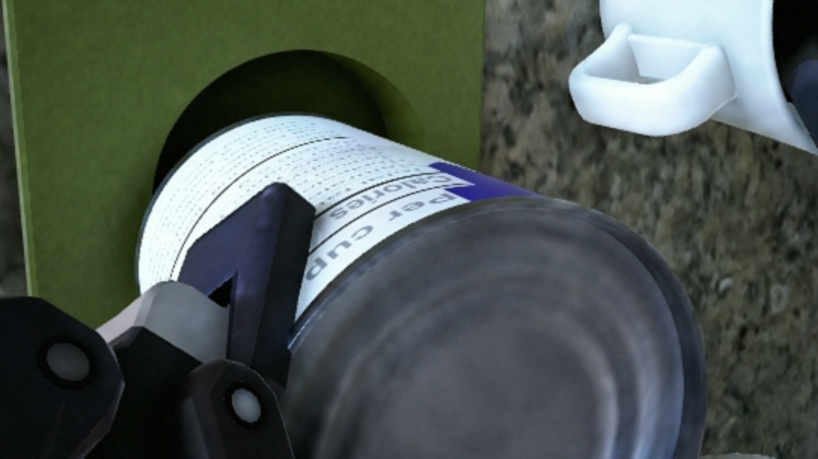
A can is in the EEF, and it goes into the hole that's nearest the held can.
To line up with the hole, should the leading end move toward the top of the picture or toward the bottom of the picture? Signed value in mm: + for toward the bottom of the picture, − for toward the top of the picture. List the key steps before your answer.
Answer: Leading end at [290, 257], hole at [304, 195]
Gap along the axis ≈ 6.5 mm
Pushed straight in, it lands at [283, 250]
Its miss has a component of 51.1 px toward the bottom of the picture
Scale that way ≈ 3.68 px/mm
Offset = 51.1 / 3.68 = 13.9 mm
=> -13.9
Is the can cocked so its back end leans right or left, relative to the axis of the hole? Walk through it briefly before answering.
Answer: Leading end at [290, 257]
50 mm back along its center line: [356, 319]
If it were straight, that would be at [366, 325]
The difference has a component of 9.2 px left
At about 4.67 px/mm, that's 9.2 / 4.67 = 2.0 mm
Its back end leans asin(2.0 / 50) = 2° that way, so its leading end points right
=> Left
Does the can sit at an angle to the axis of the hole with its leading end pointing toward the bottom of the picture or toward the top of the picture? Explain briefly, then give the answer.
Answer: Leading end at [290, 257]
50 mm back along its center line: [356, 319]
If it were straight, that would be at [366, 325]
The difference has a component of 7.8 px toward the top of the picture
At about 4.56 px/mm, that's 7.8 / 4.56 = 1.7 mm
Its back end leans asin(1.7 / 50) = 2° that way, so its leading end points toward the bottom of the picture
=> Down
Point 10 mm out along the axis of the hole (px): [317, 204]
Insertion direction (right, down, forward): [-0.49, -0.21, 0.85]
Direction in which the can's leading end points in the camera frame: [-0.45, -0.18, 0.87]
